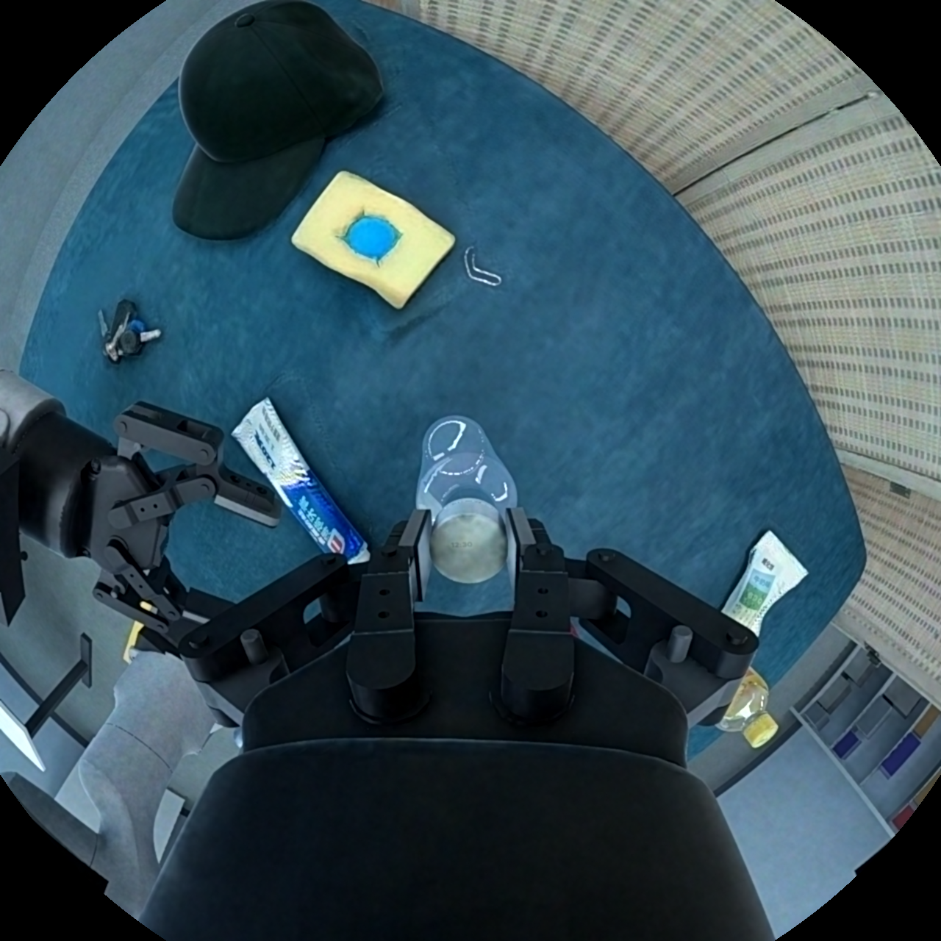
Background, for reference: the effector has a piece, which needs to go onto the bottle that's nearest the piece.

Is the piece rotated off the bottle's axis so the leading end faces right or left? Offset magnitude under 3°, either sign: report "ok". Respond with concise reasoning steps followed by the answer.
Leading end at (469, 531)
10 mm back along its center line: (468, 542)
If it were straight, that would be at (470, 542)
The difference has a component of 2.2 px left
At about 2.46 px/mm, that's 2.2 / 2.46 = 0.9 mm
Its tail end leans asin(0.9 / 10) = 5° that way, so its leading end points right
So: Right
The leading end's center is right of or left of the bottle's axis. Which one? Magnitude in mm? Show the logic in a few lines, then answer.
Leading end at (469, 531), bottle at (471, 522)
Gap along the axis ≈ 15.8 mm
Pushed straight on, it lands at (466, 517)
Its miss has a component of 3.7 px left
Scale that way ≈ 2.13 px/mm
Offset = 3.7 / 2.13 = 1.7 mm
So: 1.7 mm left
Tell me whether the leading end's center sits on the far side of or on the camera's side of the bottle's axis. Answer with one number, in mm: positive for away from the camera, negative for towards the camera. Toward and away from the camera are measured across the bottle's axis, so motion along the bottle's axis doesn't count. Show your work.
Leading end at (469, 531), bottle at (471, 522)
Gap along the axis ≈ 15.8 mm
Pushed straight on, it lands at (466, 517)
Its miss has a component of 5.1 px towards the camera
Scale that way ≈ 1.95 px/mm
Offset = 5.1 / 1.95 = 2.6 mm
So: -2.6
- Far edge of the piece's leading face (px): (474, 562)
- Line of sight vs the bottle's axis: 24°
